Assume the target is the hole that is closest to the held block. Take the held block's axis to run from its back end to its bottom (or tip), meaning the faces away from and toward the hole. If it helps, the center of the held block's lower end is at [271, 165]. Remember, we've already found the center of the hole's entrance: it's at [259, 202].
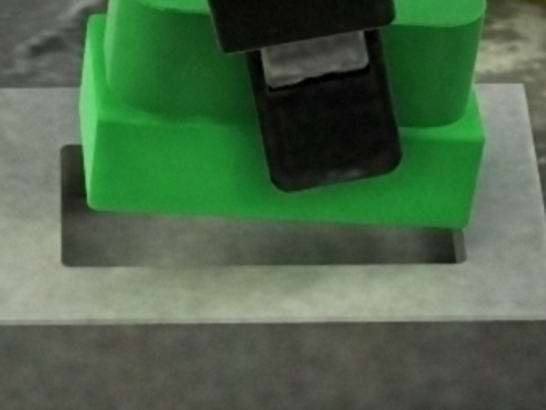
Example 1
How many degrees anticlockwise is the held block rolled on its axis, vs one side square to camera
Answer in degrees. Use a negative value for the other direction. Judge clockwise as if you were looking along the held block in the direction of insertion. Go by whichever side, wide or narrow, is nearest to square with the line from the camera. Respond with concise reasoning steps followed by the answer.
Across its bottom, its midline runs from [83, 155] to [457, 174]
Square to the camera, that would run from [84, 136] to [459, 193]
So it's rolled about 10° anticlockwise
Answer: 10
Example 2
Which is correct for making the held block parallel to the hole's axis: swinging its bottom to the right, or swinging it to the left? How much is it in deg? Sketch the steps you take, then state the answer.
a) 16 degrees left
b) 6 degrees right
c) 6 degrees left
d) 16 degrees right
Bottom at [271, 165]
10 mm back along its center line: [278, 116]
If it were straight, that would be at [272, 116]
The difference has a component of 6.1 px to the right
At about 6.05 px/mm, that's 6.1 / 6.05 = 1.0 mm
Its back end leans asin(1.0 / 10) = 6° that way, so its bottom points to the left
Answer: b
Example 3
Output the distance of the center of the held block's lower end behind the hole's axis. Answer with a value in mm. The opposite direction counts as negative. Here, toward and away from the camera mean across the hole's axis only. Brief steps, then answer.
Bottom at [271, 165], hole at [259, 202]
Gap along the axis ≈ 6.9 mm
Pushed straight in, it lands at [270, 198]
Its miss has a component of 4.8 px away from the viewer
Scale that way ≈ 3.53 px/mm
Offset = 4.8 / 3.53 = 1.4 mm
Answer: 1.4
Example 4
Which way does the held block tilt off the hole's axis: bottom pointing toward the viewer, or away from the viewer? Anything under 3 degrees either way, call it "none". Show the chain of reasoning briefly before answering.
If it were straight, the held block would be seen about 54° from end-on
It's seen about 56° from end-on
Its back end leans 56 - 54 = 2° away from the viewer, so its bottom points toward the viewer
Answer: none
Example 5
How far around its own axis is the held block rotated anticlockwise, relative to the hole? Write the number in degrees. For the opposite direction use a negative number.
2
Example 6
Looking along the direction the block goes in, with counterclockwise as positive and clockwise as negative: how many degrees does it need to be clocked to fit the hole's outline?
-2°
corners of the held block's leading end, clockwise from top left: [78, 102], [446, 121], [469, 229], [87, 210]
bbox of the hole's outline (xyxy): [60, 140, 467, 267]
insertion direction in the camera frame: [0.00, 0.82, 0.58]
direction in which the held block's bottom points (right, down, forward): [-0.10, 0.82, 0.56]
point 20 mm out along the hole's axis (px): [262, 105]
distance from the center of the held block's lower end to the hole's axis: 2.2 mm
